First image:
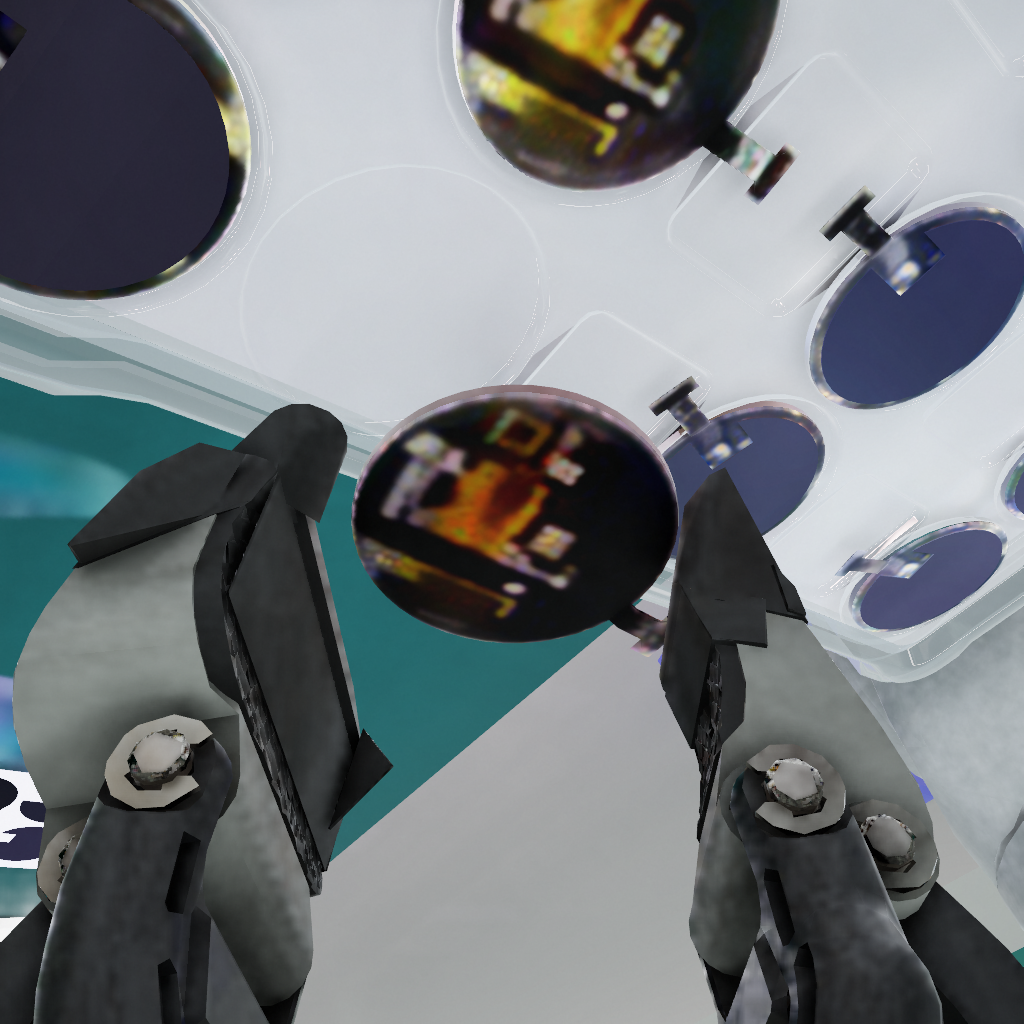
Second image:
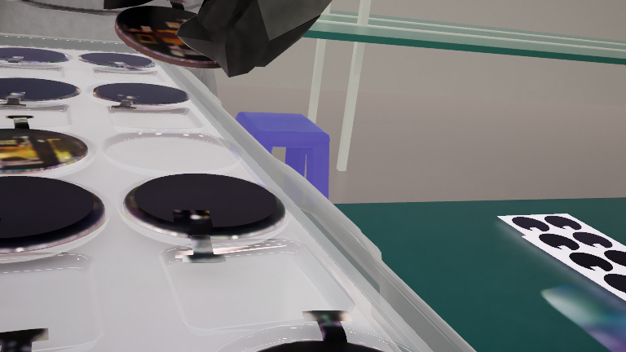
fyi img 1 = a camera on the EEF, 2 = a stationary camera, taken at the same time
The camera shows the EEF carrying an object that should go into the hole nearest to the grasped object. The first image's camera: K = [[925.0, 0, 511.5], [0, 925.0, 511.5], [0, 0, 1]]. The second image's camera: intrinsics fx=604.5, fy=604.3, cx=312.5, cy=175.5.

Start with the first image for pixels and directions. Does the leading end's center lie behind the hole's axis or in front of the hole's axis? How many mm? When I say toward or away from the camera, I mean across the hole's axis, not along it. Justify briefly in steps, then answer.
The first image: leading end at [515, 519], hole at [400, 316]
The second image: leading end at [180, 39], hole at [173, 148]
Let g be the gap along the axis, d the offset away from the first image's camera, and s the offset to the right in the first image
s ≈ 5.7 mm
In the first image it looks 31.6 mm out along the axis: 0.59 g + 0.81 d - 0.03 s = 31.6
In the second image it looks 39.4 mm out along the axis: 0.95 g + 0.27 d + 0.13 s = 39.4
Solving: g = 37.3 mm, d = 12.1 mm
Final answer: 12.1 mm behind
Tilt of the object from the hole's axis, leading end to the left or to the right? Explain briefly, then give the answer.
Leading end at [515, 519]
10 mm back along its center line: [516, 567]
If it were straight, that would be at [535, 572]
The difference has a component of 16.7 px to the left
At about 7.42 px/mm, that's 16.7 / 7.42 = 2.3 mm
Its rear end leans asin(2.3 / 10) = 13° that way, so its leading end points to the right
Final answer: Right
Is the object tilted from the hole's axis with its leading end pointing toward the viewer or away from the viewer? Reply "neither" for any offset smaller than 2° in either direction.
Away
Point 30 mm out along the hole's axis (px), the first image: [443, 441]
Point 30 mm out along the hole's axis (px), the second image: [177, 65]
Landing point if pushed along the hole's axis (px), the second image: [175, 137]
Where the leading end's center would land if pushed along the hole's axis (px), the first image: [454, 363]
